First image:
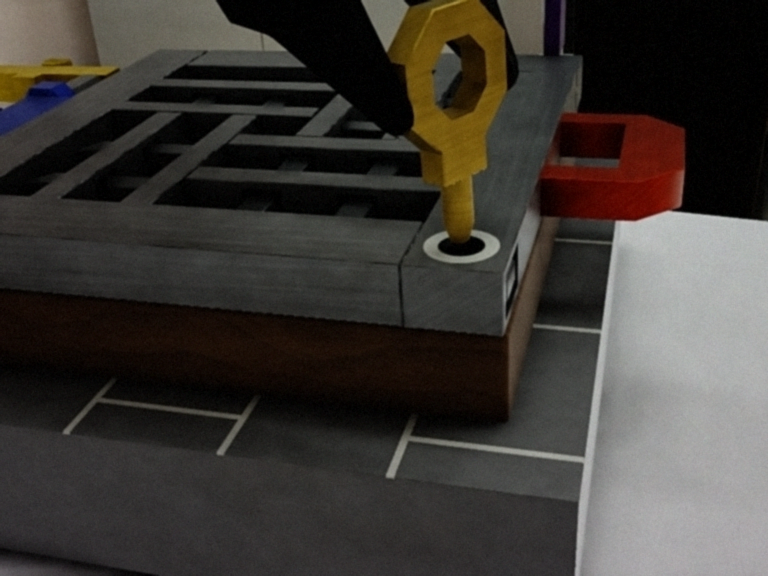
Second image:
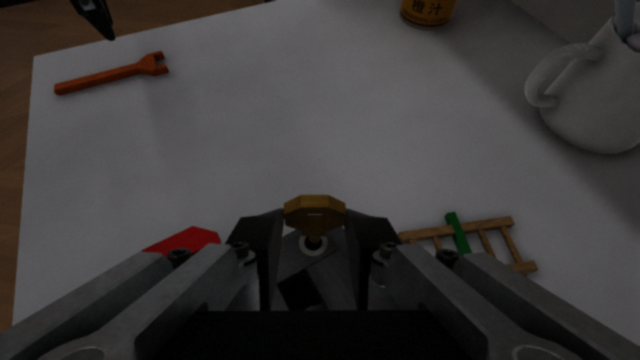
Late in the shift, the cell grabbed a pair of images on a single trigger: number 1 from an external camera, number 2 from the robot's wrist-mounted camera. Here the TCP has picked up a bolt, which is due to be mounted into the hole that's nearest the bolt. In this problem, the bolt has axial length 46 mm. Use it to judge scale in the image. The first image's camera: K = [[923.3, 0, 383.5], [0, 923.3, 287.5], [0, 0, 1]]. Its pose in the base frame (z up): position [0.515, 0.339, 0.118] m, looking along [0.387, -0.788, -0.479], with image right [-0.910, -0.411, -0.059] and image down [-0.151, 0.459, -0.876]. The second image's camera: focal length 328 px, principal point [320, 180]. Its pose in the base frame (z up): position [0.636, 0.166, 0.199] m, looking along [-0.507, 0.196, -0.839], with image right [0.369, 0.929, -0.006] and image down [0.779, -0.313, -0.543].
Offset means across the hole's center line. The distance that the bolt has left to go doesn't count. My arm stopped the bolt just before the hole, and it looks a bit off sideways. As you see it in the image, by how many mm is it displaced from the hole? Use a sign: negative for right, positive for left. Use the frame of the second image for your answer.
-1 mm
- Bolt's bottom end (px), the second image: [314, 240]
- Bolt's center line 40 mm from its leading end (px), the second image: [314, 207]
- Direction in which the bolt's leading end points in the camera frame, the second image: [-0.01, 0.50, 0.86]
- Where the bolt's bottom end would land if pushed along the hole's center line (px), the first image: [460, 247]
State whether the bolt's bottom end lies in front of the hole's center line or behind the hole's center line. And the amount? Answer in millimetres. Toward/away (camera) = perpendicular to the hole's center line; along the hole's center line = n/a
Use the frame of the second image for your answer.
0 mm
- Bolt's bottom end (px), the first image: [460, 240]
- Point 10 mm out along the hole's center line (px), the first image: [460, 198]
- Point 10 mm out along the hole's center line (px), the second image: [312, 234]
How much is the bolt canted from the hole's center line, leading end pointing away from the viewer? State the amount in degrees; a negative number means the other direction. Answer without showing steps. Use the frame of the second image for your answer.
3
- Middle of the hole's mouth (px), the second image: [313, 242]
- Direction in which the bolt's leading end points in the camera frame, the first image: [0.10, 0.88, 0.46]
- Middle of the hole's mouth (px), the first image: [461, 245]
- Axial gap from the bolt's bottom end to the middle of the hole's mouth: 2 mm
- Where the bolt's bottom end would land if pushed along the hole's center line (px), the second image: [314, 241]
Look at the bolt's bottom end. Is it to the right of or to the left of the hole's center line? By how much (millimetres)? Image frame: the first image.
0 mm
